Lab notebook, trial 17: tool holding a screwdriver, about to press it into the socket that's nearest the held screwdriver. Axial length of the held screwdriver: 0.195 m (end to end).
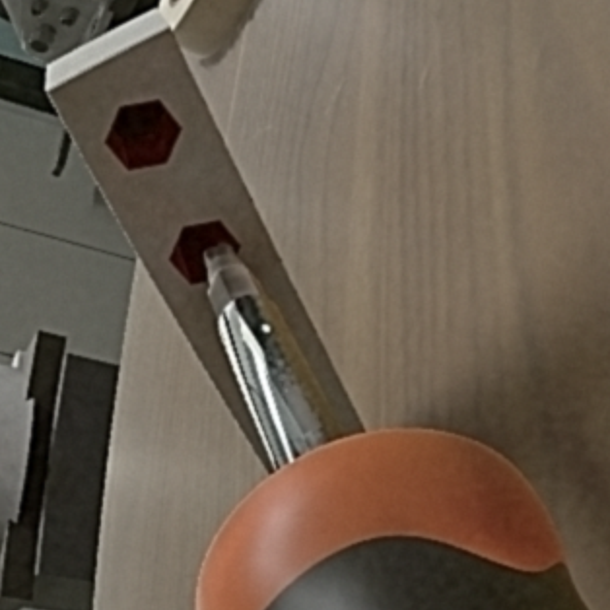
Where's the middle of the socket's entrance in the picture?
(205,252)
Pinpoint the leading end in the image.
(216,250)
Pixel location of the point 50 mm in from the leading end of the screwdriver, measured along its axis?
(298,427)
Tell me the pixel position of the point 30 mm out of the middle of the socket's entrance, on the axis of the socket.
(242,340)
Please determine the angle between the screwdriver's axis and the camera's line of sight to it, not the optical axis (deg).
25°
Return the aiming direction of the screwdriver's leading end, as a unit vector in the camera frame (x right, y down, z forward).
[-0.39, -0.56, 0.74]
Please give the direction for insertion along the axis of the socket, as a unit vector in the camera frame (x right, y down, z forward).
[-0.38, -0.55, 0.74]
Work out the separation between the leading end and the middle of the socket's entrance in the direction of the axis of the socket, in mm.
1.7 mm
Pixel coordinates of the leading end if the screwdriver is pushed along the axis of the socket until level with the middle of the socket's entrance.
(214,246)
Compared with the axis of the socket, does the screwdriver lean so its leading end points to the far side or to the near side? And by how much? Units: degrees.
near side, 1°
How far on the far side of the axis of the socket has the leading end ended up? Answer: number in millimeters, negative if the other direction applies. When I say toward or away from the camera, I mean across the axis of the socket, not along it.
-0.3
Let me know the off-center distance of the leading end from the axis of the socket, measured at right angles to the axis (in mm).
1.7 mm
